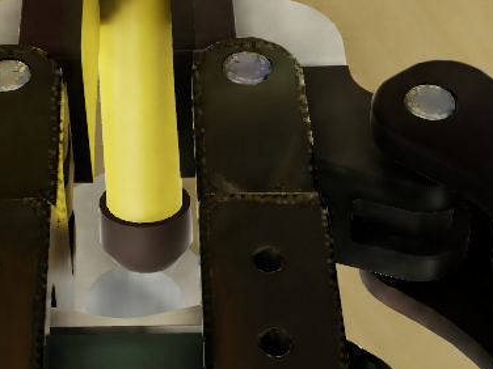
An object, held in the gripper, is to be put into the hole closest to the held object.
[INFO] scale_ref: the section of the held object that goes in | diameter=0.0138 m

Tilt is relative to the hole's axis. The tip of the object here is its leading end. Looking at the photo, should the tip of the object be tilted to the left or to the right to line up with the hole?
To the left.
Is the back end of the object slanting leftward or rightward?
It slants leftward.
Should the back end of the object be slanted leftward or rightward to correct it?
It should be slanted rightward.
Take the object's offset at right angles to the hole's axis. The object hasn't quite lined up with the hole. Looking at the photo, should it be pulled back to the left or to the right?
It should be pulled back to the left.
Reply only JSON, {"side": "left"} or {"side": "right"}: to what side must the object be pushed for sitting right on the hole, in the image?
{"side": "left"}
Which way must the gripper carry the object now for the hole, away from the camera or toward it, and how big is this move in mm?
Toward the camera, 2.2 mm.
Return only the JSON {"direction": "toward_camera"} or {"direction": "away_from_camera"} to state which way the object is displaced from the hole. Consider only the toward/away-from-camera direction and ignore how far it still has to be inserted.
{"direction": "away_from_camera"}
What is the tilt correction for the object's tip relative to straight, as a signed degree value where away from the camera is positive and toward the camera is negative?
+16°
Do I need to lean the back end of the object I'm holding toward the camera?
Yes.
